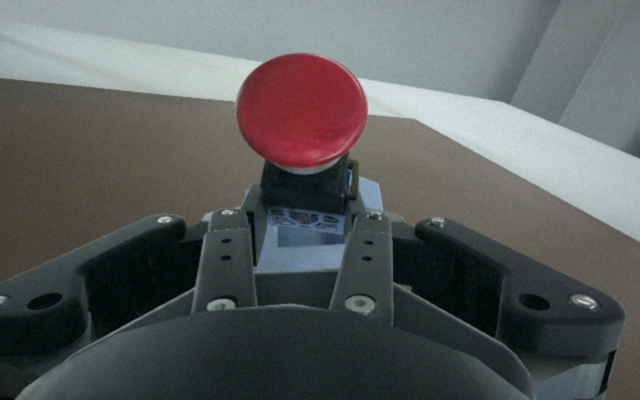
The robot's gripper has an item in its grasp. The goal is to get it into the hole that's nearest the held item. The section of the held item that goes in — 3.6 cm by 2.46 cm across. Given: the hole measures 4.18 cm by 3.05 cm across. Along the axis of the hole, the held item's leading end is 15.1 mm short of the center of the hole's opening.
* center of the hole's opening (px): (313, 219)
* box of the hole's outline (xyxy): [271, 192, 357, 248]
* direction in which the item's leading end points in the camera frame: [0.02, 0.42, 0.91]
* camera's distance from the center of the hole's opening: 19.6 cm
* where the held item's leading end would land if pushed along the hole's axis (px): (310, 225)
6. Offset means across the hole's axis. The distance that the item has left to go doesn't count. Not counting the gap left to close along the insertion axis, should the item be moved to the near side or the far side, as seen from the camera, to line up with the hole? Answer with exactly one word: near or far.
far
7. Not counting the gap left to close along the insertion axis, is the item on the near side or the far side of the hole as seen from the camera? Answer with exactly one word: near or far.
near
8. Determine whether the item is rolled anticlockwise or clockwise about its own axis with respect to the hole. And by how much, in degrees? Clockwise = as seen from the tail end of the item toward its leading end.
clockwise, 11°
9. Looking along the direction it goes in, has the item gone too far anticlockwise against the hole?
No
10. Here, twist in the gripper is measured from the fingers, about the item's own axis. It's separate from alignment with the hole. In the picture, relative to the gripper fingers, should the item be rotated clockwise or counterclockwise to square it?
It should be rotated counterclockwise.
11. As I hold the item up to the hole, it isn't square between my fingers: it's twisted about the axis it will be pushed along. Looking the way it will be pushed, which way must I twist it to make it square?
Counterclockwise
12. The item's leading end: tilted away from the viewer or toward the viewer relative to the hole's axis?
away
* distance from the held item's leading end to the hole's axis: 3.7 mm
